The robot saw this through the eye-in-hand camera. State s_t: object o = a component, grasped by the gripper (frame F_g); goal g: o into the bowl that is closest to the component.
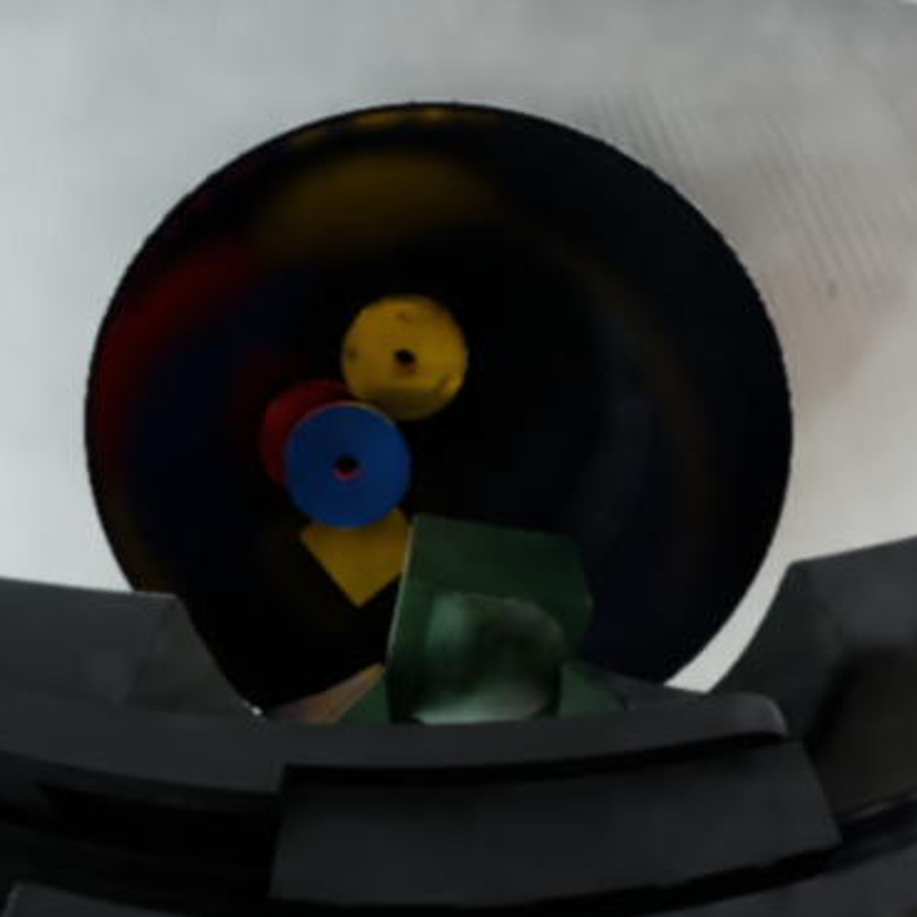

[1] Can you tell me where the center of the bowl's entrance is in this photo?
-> (431,490)
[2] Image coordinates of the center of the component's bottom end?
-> (478,593)
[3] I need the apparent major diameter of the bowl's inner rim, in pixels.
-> 697
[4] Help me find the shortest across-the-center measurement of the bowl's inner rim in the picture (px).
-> 640
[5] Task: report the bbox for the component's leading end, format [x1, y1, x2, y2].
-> [389, 511, 574, 664]
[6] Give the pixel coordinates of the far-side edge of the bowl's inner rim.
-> (426,754)
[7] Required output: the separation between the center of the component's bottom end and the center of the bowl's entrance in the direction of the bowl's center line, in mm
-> 2.6
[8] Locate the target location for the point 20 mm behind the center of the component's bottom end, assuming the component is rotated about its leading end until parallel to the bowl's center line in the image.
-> (479,642)
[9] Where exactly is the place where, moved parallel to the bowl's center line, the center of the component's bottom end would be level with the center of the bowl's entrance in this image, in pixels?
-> (478,587)
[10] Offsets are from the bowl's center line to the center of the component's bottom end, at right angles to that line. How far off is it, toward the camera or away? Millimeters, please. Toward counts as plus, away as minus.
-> -26.0 mm
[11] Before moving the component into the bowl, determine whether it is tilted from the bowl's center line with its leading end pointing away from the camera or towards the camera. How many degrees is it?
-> 1° away
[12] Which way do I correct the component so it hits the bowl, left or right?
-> left
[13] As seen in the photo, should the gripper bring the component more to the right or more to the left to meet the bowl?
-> It should bring it more to the left.
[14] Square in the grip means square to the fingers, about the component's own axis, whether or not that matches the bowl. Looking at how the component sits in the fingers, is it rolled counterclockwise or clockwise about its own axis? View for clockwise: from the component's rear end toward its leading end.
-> clockwise
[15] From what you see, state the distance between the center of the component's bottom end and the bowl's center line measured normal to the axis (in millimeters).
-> 28.5
